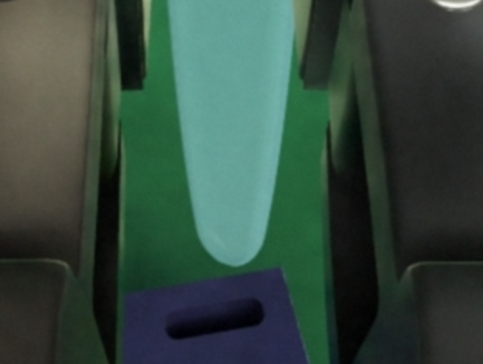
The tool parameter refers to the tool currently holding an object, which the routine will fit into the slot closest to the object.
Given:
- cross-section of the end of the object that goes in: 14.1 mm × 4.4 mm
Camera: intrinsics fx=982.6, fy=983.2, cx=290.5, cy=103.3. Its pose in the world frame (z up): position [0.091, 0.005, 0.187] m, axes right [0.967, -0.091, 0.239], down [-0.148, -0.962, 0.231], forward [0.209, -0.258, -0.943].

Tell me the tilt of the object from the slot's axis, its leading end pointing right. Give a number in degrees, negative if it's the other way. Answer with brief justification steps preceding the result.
Leading end at [230, 261]
30 mm back along its center line: [231, 76]
If it were straight, that would be at [229, 106]
The difference has a component of 2.4 px right
At about 8.39 px/mm, that's 2.4 / 8.39 = 0.3 mm
Its rear end leans asin(0.3 / 30) = 1° that way, so its leading end points left
Answer: -1
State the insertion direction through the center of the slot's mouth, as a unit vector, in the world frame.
[0.00, -0.87, -0.50]
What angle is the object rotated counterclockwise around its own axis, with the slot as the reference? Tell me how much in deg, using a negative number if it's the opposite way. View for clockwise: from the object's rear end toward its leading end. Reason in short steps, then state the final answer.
Across its leading end, its midline runs from [210, 255] to [249, 267]
Matched to the slot, that would run from [208, 264] to [250, 258]
So it's rolled about 37° clockwise
Answer: -37
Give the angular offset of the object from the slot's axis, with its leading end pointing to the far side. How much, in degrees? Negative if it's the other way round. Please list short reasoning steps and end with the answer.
If it were straight, the object would be seen about 37° from end-on
It's seen about 48° from end-on
Its rear end leans 48 - 37 = 11° to the far side, so its leading end points to the near side
Answer: -11
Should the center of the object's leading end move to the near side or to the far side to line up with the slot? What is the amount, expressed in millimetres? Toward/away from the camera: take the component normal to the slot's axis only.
0.2 mm to the near side
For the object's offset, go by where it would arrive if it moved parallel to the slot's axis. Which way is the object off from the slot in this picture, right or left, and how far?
Right, 2.3 mm
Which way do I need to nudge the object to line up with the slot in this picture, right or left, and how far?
Left, 2.3 mm
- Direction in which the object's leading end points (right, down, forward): [-0.04, 0.84, 0.55]
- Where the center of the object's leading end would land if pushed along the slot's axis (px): [230, 316]
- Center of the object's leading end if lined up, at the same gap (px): [213, 263]
